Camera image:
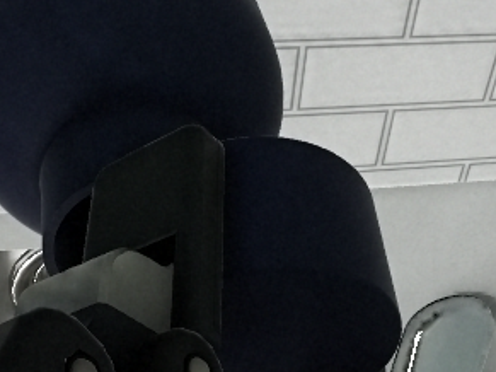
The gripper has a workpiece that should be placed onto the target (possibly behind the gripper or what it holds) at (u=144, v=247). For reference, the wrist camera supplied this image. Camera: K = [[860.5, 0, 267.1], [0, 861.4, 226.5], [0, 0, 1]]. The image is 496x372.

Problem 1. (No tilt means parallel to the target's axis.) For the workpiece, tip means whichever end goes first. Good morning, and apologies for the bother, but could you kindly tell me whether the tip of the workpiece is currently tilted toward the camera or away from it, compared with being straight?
Toward
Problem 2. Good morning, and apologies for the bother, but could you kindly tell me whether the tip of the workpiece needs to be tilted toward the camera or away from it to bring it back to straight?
Away
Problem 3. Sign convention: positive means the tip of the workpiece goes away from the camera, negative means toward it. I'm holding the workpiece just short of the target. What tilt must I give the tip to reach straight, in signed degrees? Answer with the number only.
7
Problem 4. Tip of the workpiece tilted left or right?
Right
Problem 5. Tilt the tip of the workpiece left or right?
Left
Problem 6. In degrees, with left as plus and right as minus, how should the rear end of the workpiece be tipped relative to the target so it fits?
-7°
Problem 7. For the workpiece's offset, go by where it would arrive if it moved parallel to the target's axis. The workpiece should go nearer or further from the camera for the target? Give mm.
Further, 8.1 mm.
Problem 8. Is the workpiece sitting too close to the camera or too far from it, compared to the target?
Too close
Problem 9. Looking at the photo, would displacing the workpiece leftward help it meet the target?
Yes
